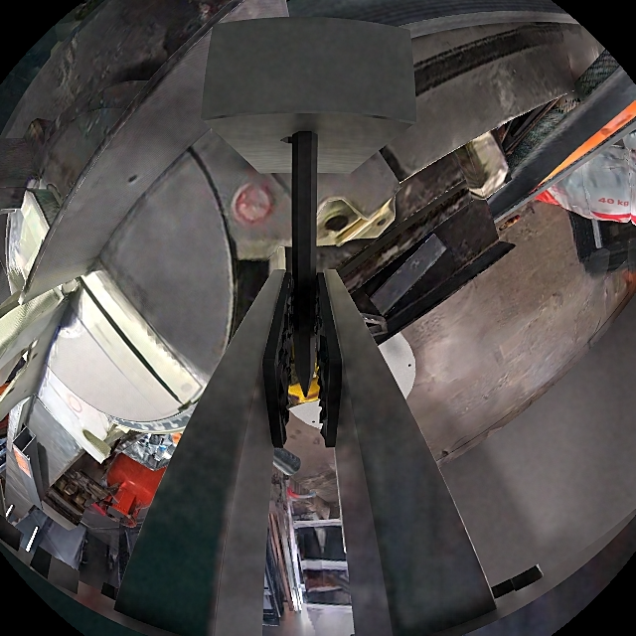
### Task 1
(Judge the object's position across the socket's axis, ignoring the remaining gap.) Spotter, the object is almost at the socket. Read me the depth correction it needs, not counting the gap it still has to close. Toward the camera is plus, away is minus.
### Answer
-8.9 mm

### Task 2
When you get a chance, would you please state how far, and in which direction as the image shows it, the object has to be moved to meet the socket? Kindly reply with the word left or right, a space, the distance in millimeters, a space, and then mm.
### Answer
left 3.3 mm

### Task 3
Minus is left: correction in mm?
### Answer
-3.3 mm
